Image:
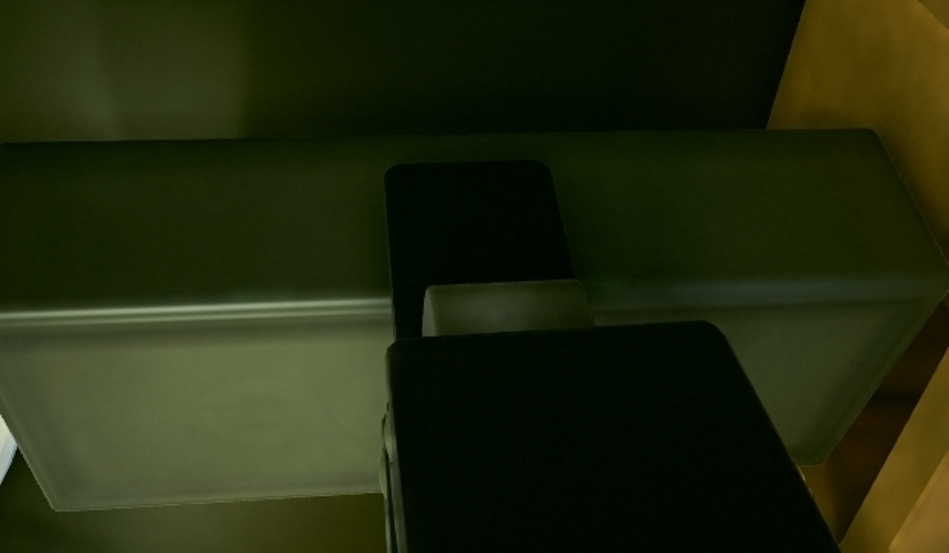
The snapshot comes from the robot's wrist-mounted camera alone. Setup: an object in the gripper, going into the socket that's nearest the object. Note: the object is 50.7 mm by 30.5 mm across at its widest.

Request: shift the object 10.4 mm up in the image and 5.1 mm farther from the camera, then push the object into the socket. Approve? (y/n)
No. That move goes the wrong way. Roll the object 9° counterclockwise, as seen from its rear end. Move the object 10.4 mm down in the image and 5.1 mm farther from the camera. Then slide it straight in.

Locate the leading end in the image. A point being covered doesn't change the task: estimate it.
(849, 306)

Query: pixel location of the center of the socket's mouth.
(847, 371)

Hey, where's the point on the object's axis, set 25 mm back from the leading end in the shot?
(698, 312)

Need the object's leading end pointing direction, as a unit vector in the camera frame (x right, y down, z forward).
[0.99, -0.03, 0.12]

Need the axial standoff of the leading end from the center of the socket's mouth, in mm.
1.7

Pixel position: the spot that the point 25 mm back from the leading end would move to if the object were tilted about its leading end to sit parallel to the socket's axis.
(698, 312)

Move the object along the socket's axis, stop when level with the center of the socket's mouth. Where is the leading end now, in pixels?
(859, 306)
